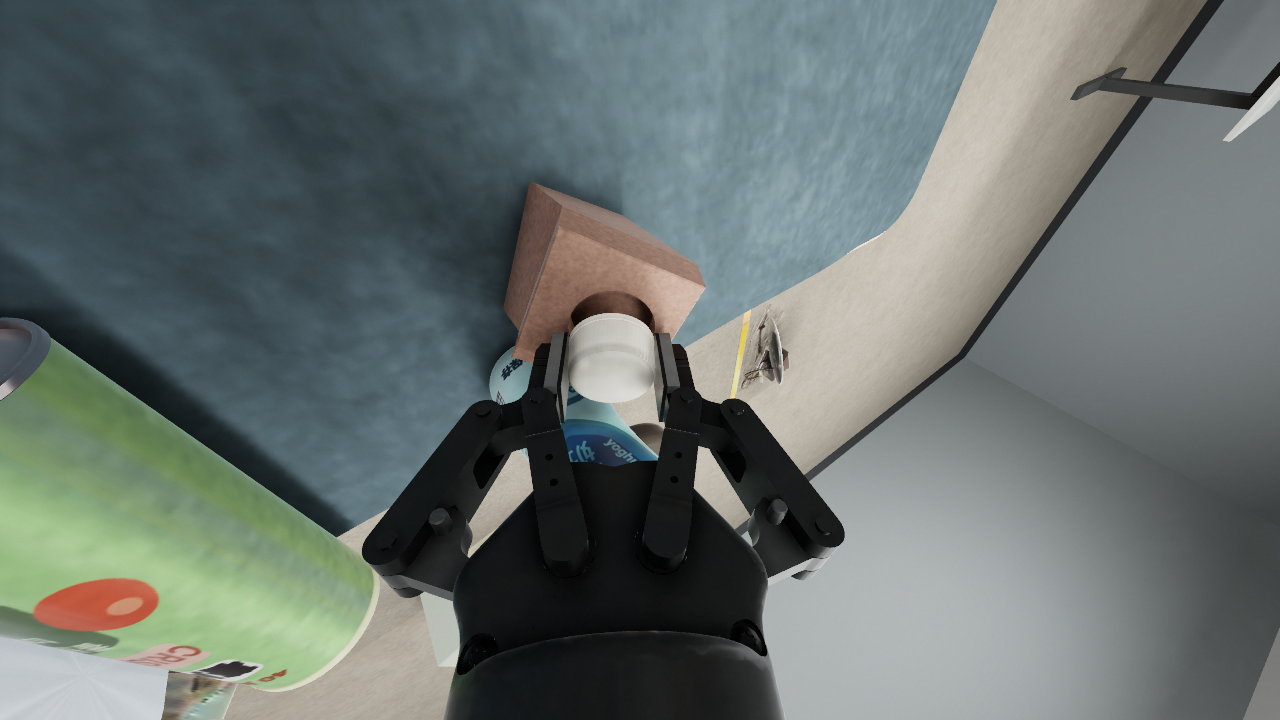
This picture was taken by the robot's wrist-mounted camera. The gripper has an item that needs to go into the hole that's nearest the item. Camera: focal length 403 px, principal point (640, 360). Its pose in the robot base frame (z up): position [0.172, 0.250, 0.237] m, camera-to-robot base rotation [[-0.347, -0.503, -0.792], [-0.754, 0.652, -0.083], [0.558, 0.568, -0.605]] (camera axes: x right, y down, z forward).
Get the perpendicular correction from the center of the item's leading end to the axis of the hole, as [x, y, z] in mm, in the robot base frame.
[3.8, -2.3, 0.0]
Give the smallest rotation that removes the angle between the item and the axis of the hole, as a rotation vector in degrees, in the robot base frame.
[4, 7, -5]
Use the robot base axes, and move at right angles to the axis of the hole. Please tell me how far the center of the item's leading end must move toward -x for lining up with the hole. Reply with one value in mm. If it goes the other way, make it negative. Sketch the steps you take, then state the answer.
Move to the right ≈ 0.3 mm, along [-0.39, -0.77, 0.51]
Move away from the viewer ≈ -4.5 mm, along [-0.88, 0.47, 0.03]
x: 0.3 × -0.39 + -4.5 × -0.88 = 3.8 mm
=> -3.8
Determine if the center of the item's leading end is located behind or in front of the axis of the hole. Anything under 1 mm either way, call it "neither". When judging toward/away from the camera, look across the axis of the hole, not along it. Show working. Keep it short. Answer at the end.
Leading end at (611, 344), hole at (612, 328)
Gap along the axis ≈ 6.1 mm
Pushed straight in, it lands at (611, 336)
Its miss has a component of 7.6 px away from the viewer
Scale that way ≈ 1.69 px/mm
Offset = 7.6 / 1.69 = 4.5 mm
=> behind
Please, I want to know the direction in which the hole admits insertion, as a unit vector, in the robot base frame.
[-0.27, -0.43, -0.86]
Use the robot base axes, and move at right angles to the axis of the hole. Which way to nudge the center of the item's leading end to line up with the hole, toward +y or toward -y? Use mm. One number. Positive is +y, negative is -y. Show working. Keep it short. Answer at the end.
Move to the right ≈ 0.3 mm, along [-0.39, -0.77, 0.51]
Move away from the viewer ≈ -4.5 mm, along [-0.88, 0.47, 0.03]
y: 0.3 × -0.77 + -4.5 × 0.47 = -2.3 mm
=> -2.3
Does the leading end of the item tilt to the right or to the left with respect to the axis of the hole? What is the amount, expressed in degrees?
0°
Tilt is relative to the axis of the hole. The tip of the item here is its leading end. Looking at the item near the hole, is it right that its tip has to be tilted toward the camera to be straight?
No
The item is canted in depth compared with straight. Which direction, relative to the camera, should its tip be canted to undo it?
Away from the camera
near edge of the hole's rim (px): (611, 290)
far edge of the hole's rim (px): (612, 361)
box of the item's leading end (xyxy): [568, 312, 654, 370]
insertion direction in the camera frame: [-0.06, -0.64, 0.77]
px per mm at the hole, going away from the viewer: 1.7
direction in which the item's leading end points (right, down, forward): [-0.05, -0.76, 0.65]
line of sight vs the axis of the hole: 35°
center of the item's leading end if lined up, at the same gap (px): (612, 336)
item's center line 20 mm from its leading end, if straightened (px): (612, 372)
